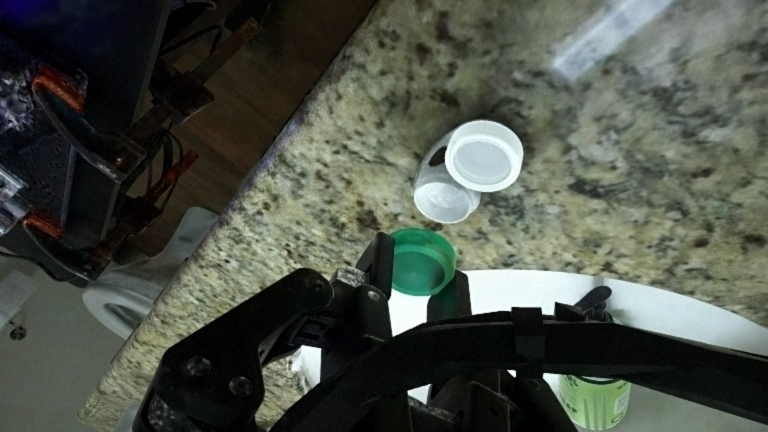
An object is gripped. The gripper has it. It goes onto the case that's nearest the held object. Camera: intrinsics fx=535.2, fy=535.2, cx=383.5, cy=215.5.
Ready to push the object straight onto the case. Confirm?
No. Tilt the object's back end 7 degrees to the left and 5 degrees further from the camera, pivoting on its leading end. Shift the object 2.7 mm to the right and 5.6 mm further from the camera. Then guide it straight on.
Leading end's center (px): (417,255)
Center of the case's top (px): (442,202)
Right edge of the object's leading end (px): (454,264)
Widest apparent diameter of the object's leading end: 77 px
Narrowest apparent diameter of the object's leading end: 52 px
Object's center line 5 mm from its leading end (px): (416,264)
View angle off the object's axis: 47 degrees
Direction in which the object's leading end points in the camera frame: [0.17, -0.67, 0.72]
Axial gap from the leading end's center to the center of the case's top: 37.4 mm
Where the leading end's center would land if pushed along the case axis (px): (439,192)
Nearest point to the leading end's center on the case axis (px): (421,265)
